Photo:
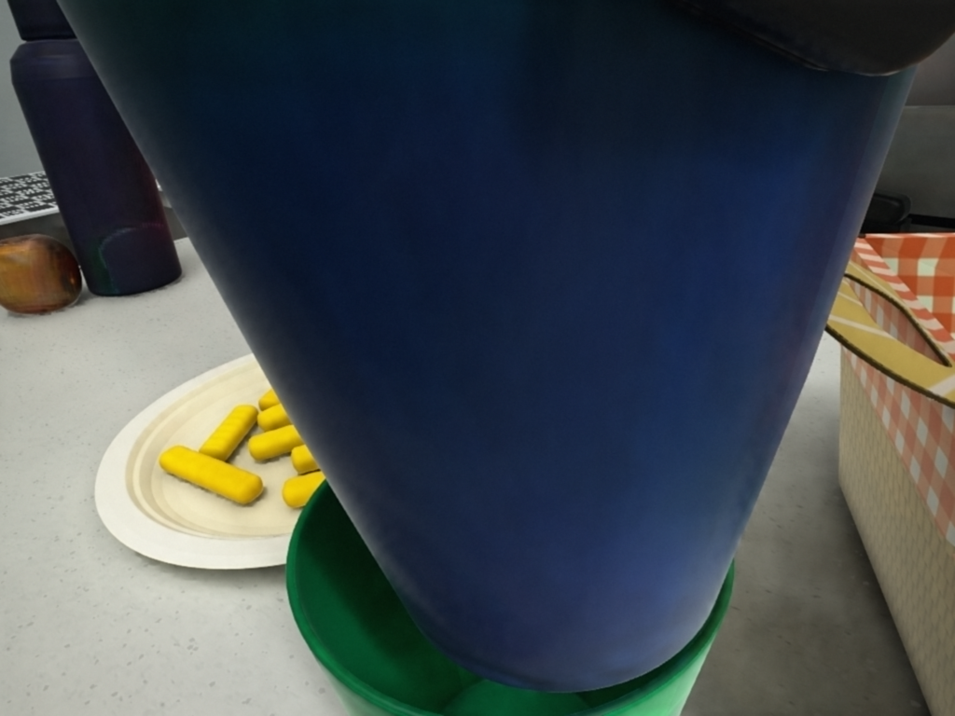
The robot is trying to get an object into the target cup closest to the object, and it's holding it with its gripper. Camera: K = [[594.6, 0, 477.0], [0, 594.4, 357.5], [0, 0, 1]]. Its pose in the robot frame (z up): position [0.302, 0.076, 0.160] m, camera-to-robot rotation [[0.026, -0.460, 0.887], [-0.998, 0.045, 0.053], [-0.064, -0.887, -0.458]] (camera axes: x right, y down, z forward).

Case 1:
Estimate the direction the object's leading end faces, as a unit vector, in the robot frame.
[0.01, -0.07, -1.00]
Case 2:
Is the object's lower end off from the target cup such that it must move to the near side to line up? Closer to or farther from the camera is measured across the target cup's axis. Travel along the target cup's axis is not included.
no
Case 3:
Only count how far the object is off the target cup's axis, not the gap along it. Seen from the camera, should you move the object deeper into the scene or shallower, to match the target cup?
Deeper
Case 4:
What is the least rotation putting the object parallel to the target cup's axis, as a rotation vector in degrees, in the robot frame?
[4, 1, 0]
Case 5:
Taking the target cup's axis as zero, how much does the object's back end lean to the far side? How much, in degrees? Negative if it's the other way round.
-1
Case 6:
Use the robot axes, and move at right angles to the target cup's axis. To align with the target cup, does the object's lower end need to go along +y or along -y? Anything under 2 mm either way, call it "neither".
+y
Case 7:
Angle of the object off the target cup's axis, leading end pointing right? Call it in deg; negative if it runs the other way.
4
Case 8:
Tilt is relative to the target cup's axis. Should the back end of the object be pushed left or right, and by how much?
Right, 4°
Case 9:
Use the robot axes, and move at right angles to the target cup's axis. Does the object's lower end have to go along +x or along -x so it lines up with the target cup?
+x
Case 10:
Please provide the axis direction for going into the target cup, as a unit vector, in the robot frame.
[0.00, 0.00, -1.00]
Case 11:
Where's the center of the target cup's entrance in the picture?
(504, 515)
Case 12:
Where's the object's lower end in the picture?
(553, 543)
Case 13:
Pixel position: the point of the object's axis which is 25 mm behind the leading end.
(540, 418)
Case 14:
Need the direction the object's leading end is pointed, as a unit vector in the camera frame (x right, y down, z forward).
[0.13, 0.87, 0.47]
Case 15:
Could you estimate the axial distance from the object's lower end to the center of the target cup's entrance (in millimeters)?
3.6
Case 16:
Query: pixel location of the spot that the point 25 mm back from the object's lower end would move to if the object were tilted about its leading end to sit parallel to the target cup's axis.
(552, 416)
